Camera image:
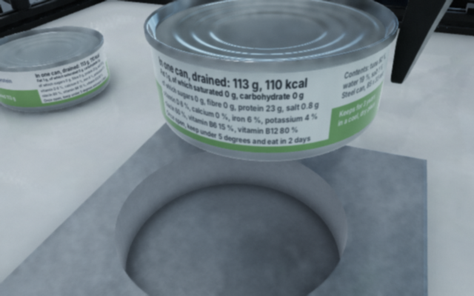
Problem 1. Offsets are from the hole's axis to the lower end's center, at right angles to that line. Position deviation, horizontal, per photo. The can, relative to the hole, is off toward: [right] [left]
Right

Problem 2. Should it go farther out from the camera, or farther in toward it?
Farther in toward the camera, 30.8 mm.
